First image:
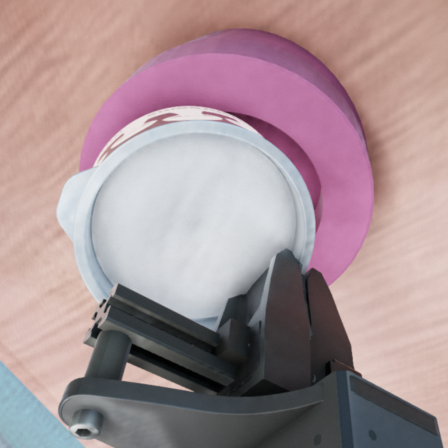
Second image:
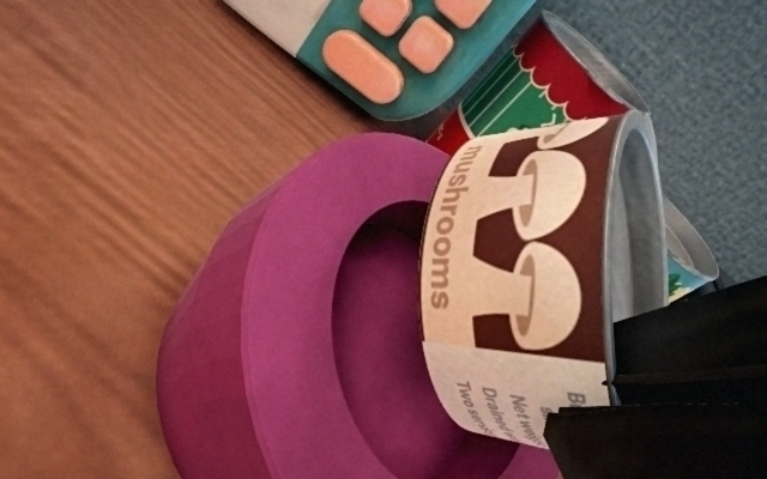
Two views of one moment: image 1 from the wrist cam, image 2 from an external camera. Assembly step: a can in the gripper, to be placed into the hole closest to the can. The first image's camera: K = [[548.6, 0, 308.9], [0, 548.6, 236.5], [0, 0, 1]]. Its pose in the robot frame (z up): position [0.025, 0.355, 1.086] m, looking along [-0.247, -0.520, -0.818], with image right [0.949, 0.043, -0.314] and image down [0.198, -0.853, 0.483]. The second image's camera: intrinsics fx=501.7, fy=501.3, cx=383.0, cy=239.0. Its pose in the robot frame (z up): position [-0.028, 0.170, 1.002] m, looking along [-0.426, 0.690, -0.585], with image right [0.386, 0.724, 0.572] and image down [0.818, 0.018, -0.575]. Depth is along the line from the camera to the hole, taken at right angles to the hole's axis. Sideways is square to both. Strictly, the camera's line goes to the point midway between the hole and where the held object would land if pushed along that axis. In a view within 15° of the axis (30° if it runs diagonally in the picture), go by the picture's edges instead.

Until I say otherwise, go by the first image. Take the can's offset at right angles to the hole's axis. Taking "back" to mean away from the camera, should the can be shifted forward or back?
back
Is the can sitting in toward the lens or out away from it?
in
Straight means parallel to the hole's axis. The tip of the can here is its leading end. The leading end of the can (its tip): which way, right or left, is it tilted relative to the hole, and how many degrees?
Left, 11°
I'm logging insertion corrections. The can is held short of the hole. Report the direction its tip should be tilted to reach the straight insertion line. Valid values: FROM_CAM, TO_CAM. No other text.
TO_CAM
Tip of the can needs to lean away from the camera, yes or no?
No
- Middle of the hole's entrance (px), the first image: [227, 203]
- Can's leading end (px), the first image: [192, 205]
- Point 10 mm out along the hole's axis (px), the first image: [224, 217]
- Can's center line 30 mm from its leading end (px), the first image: [199, 237]
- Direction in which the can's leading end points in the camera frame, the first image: [-0.26, -0.35, 0.90]
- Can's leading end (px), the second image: [491, 281]
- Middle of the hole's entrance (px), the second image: [448, 336]
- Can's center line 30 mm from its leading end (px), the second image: [635, 285]
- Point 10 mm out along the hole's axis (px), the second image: [482, 329]
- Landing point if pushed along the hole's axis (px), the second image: [452, 292]
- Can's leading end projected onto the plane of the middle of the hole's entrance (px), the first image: [198, 189]
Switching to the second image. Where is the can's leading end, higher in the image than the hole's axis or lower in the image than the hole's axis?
Higher
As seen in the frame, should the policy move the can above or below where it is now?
Below
